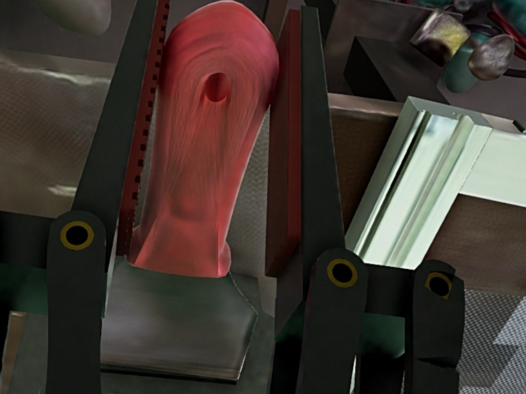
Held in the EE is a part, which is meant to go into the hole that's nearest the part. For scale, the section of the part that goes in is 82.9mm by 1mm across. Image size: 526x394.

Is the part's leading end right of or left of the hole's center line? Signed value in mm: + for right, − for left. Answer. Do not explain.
0.5

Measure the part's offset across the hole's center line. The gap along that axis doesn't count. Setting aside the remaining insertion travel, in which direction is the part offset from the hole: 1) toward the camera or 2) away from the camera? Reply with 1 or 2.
2

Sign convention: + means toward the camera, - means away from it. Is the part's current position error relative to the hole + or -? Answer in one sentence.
The error is -.

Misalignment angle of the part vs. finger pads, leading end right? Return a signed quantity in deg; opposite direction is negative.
0

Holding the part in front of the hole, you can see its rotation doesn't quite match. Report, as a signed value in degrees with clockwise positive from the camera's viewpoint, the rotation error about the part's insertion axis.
+2 degrees

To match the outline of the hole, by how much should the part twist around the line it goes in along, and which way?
Anticlockwise, 2°.

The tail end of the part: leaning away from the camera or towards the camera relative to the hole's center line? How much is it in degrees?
1° away

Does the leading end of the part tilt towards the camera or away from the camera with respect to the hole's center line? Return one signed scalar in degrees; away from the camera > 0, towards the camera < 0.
-1
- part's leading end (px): [152, 368]
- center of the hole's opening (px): [150, 374]
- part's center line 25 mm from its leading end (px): [157, 344]
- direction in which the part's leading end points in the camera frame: [-0.17, 0.67, 0.72]
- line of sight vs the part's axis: 24°
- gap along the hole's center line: 0.6 mm
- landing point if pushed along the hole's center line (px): [152, 369]
